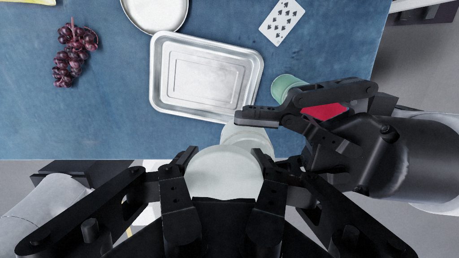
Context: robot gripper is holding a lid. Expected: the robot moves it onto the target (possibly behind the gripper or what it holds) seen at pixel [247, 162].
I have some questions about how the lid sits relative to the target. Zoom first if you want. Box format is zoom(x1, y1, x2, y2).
zoom(150, 70, 310, 230)
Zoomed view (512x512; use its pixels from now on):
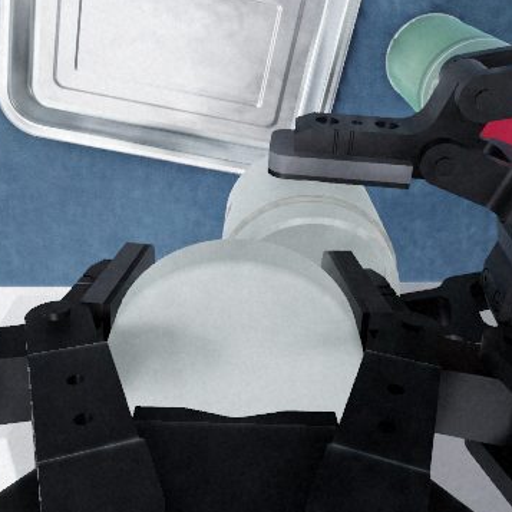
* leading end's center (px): (235, 345)
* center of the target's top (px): (309, 297)
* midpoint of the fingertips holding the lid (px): (237, 284)
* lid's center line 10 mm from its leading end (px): (234, 376)
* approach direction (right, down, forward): [0.00, -0.41, 0.91]
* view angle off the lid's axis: 37.9°
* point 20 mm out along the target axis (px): (317, 350)
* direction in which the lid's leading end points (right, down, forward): [-0.01, -0.39, 0.92]
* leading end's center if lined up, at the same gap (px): (317, 349)
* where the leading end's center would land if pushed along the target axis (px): (238, 293)
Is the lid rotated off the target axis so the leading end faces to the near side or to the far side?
far side
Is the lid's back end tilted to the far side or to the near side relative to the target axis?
near side
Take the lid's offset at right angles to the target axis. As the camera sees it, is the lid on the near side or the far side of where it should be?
the near side
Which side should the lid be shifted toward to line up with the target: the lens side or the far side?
the far side
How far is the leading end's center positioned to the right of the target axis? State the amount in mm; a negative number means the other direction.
-18.0
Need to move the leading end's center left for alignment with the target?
no
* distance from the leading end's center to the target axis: 18.1 mm
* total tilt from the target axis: 1.7°
